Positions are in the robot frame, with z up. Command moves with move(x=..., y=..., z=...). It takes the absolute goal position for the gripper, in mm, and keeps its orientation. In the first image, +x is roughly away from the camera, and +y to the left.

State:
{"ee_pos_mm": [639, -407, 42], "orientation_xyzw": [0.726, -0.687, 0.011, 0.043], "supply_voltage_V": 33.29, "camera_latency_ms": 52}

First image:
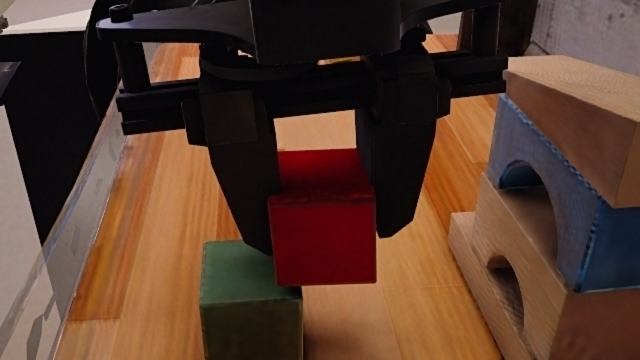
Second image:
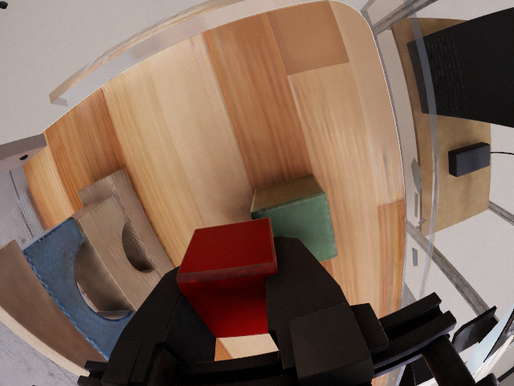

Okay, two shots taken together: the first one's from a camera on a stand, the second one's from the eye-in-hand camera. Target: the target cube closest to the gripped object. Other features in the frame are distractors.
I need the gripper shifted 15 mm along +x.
move(x=654, y=-407, z=42)
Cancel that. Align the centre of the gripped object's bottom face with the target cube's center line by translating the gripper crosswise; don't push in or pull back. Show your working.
Now at [639, -407, 42]
Move by [-1, 23, 0]
x: 639 - 1 = 638
y: -407 + 23 = -384
z: 42 + 0 = 42
Answer: move(x=638, y=-384, z=42)
